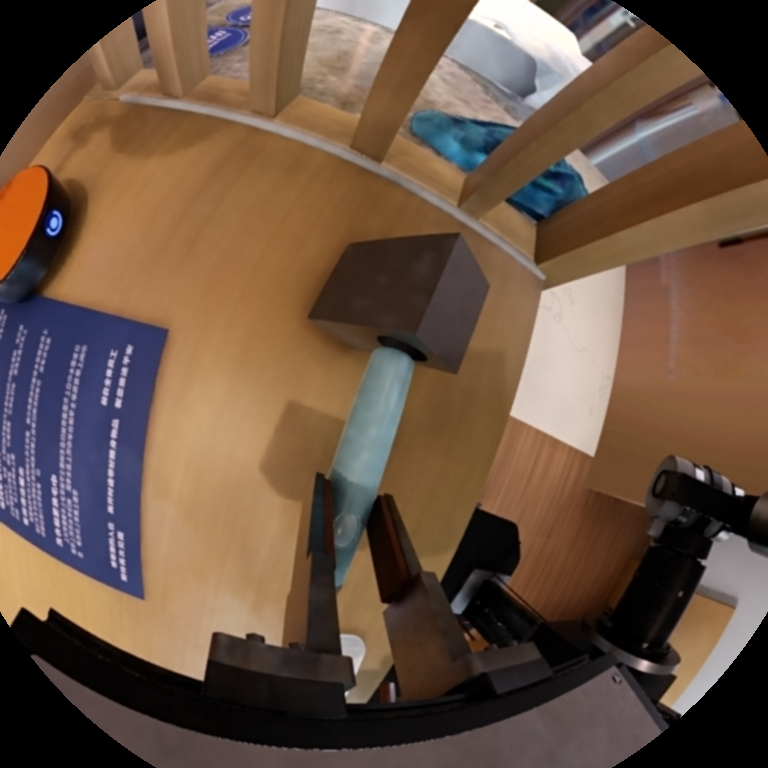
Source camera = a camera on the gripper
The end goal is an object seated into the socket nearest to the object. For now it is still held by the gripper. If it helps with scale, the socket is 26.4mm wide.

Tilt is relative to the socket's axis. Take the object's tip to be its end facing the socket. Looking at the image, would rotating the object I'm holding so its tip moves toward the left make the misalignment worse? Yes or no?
Yes
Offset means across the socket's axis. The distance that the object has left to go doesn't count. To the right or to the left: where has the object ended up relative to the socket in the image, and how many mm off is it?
To the left, 2 mm
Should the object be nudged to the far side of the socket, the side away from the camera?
Yes
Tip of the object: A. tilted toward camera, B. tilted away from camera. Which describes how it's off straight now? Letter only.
B
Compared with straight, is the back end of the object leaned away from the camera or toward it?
Toward the camera
